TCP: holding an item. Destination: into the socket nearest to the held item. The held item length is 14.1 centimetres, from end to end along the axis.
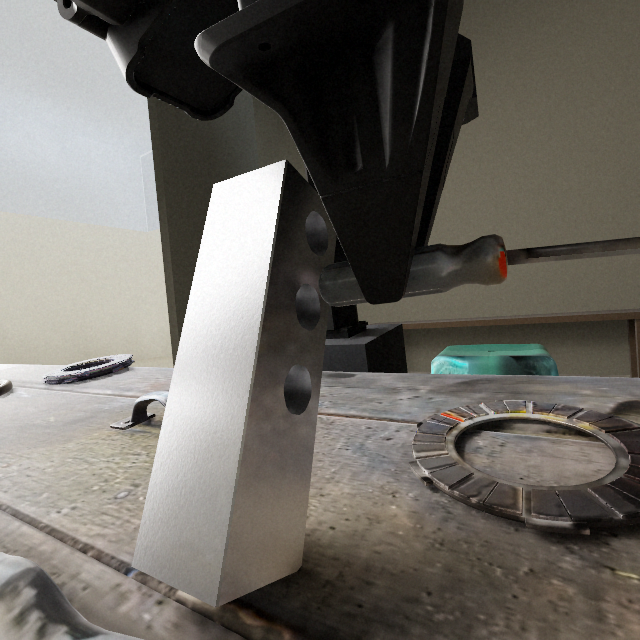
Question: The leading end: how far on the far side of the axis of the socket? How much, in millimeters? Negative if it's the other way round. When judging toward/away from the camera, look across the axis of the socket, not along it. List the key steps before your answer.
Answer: Leading end at (323, 286), socket at (308, 307)
Gap along the axis ≈ 2.7 mm
Pushed straight in, it lands at (317, 287)
Its miss has a component of 10.5 px away from the camera
Scale that way ≈ 1.55 px/mm
Offset = 10.5 / 1.55 = 6.8 mm
=> +6.8
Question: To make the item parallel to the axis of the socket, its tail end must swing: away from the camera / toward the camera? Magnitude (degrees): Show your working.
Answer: Leading end at (323, 286)
50 mm back along its center line: (479, 266)
If it were straight, that would be at (477, 268)
The difference has a component of 2.7 px away from the camera
At about 0.54 px/mm, that's 2.7 / 0.54 = 5.0 mm
Its tail end leans asin(5.0 / 50) = 6° that way, so its leading end points toward the camera
=> toward, 6°
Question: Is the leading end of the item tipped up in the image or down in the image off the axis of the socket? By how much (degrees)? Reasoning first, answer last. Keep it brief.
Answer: Leading end at (323, 286)
50 mm back along its center line: (479, 266)
If it were straight, that would be at (477, 268)
The difference has a component of 2.1 px up in the image
At about 3.54 px/mm, that's 2.1 / 3.54 = 0.6 mm
Its tail end leans asin(0.6 / 50) = 1° that way, so its leading end points down in the image
=> down, 1°
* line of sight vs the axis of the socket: 57°
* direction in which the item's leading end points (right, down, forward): [-0.90, 0.08, 0.43]
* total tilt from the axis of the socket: 6°
